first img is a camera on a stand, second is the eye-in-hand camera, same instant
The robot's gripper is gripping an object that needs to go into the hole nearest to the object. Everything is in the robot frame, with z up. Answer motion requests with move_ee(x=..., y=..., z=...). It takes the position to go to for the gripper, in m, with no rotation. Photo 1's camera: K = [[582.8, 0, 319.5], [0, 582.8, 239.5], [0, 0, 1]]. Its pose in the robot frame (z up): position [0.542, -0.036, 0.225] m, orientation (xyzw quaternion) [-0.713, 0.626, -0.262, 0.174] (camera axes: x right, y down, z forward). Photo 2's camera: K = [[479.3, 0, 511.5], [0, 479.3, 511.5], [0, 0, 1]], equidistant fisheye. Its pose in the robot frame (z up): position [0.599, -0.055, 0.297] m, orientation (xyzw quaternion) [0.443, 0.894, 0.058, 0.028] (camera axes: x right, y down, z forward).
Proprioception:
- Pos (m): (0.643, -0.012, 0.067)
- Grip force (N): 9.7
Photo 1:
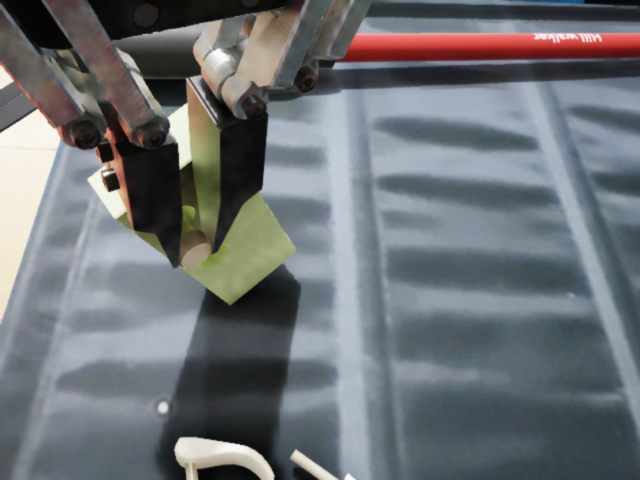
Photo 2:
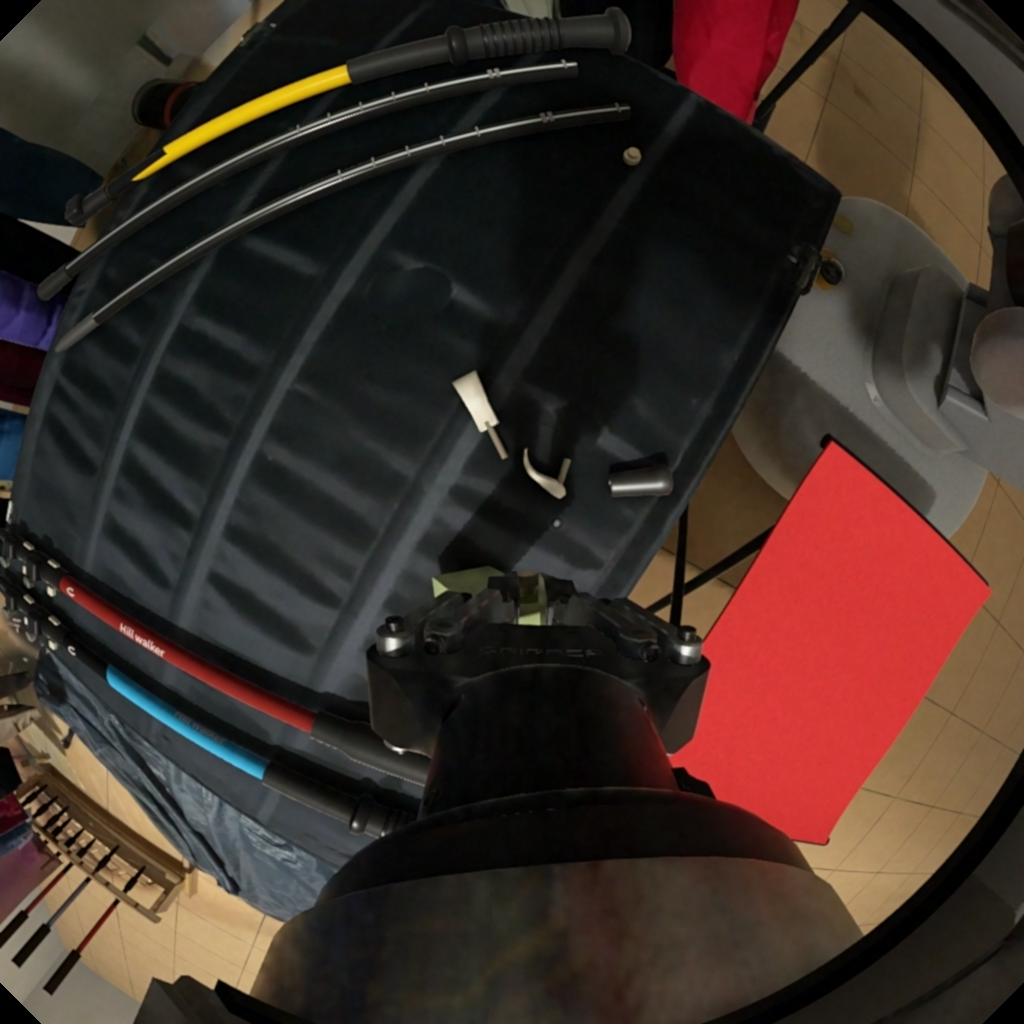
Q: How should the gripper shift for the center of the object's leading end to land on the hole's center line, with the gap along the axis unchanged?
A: move_ee(x=0.643, y=-0.012, z=0.071)
